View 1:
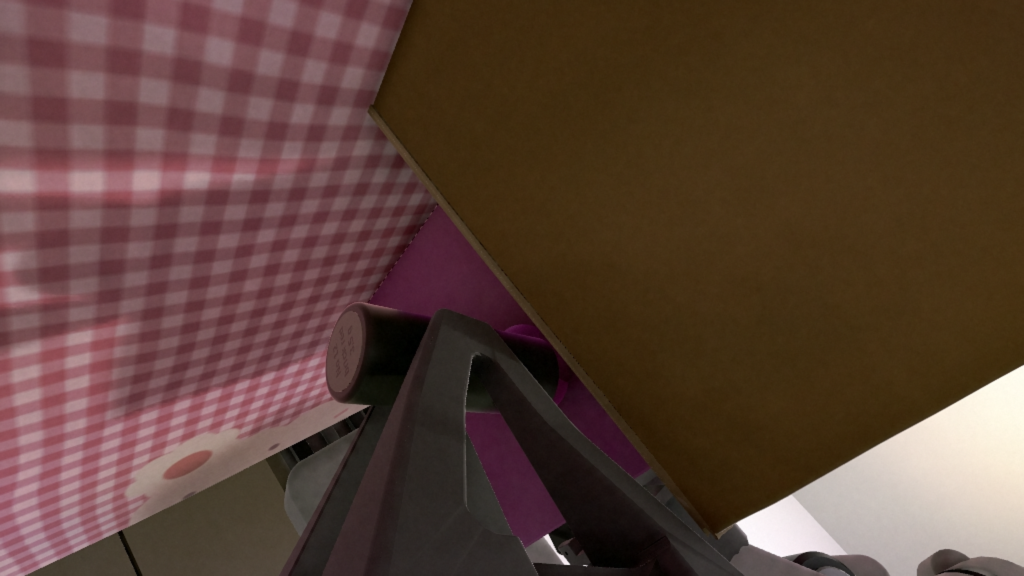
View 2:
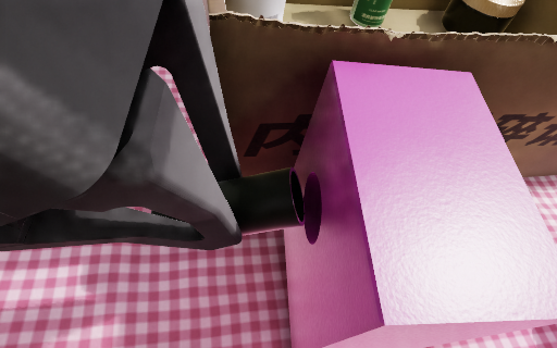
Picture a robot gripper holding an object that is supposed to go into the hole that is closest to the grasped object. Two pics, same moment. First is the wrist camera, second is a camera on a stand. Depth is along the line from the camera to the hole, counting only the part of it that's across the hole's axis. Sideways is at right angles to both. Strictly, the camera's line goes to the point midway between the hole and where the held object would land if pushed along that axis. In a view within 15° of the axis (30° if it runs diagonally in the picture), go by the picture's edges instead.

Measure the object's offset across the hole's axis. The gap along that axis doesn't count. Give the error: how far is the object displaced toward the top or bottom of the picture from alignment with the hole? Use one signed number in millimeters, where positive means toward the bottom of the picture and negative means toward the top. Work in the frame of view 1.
+2.1 mm
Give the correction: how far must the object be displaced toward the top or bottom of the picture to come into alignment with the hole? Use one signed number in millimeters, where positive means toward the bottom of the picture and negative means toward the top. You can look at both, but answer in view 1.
-2.1 mm
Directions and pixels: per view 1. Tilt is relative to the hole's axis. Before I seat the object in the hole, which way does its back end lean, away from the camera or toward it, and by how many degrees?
Away from the camera, by 5 degrees.
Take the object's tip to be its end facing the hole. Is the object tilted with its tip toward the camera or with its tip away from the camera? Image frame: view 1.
It's tilted 5° with its tip toward the camera.
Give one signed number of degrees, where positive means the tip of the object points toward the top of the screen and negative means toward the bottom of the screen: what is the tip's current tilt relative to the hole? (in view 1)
-25
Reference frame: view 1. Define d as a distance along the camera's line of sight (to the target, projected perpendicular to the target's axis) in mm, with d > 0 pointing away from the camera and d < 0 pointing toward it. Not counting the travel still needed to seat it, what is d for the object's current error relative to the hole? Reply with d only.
-3.7
